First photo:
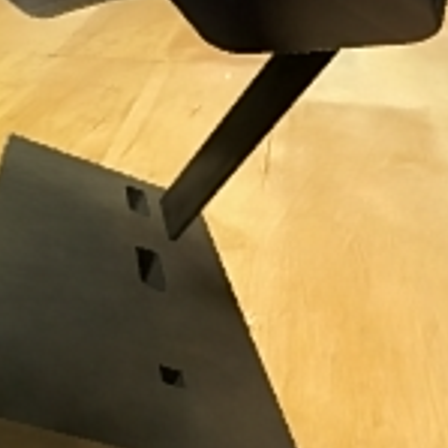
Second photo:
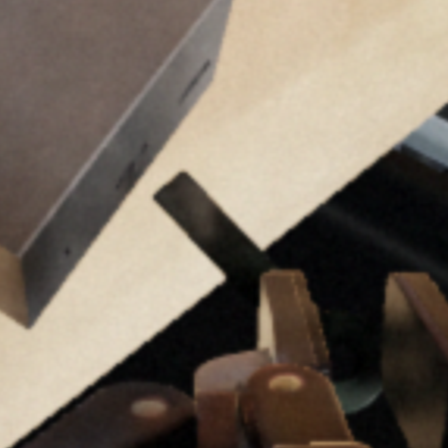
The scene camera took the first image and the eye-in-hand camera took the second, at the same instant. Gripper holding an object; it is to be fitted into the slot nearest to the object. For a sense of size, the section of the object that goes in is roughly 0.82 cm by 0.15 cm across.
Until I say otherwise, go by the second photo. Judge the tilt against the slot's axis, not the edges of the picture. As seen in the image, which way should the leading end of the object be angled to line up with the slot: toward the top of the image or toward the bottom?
bottom
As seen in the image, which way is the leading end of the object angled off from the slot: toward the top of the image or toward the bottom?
top
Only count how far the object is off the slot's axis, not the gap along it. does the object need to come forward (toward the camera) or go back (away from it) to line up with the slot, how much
back, 1.1 mm
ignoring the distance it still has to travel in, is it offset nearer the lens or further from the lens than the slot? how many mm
nearer the lens, 1.1 mm
